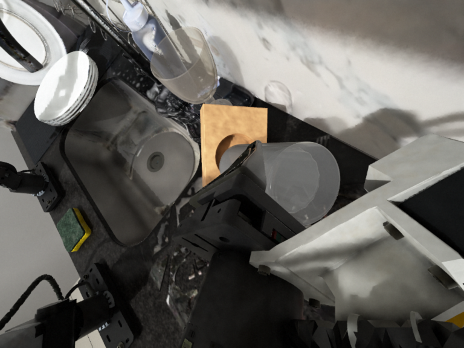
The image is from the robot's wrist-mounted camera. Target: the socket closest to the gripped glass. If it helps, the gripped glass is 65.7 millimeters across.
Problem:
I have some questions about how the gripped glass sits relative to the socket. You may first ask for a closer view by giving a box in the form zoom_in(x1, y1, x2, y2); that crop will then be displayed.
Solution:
zoom_in(180, 90, 360, 270)
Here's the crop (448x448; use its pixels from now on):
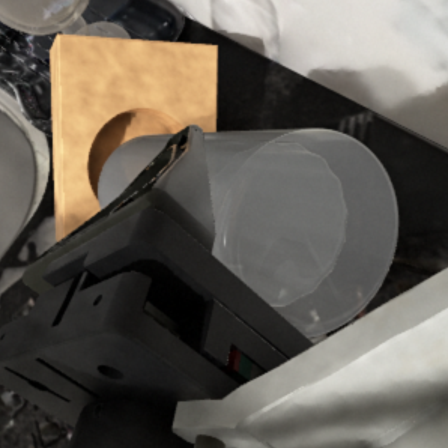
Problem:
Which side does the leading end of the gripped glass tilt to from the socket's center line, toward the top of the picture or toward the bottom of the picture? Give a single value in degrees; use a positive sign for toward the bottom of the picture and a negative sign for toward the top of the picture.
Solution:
-1
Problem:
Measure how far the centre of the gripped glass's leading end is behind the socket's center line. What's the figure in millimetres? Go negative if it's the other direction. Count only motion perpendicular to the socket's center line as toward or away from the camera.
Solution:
2.5
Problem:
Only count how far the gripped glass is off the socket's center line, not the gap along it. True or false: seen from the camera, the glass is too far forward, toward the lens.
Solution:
False
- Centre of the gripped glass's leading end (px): (151, 190)
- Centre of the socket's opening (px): (144, 167)
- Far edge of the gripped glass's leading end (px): (200, 197)
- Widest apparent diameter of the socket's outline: 116 px
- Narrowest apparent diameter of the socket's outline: 109 px
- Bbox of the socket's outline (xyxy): [87, 108, 197, 224]
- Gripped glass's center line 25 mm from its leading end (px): (166, 194)
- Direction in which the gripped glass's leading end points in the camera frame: [-0.28, -0.14, 0.95]
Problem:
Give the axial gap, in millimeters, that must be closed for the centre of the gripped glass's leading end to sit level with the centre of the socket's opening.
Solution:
Can't tell exactly from this far: roughly 2 to 30 mm. A closer look would help.
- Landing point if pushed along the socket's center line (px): (145, 188)
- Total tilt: 1 degree
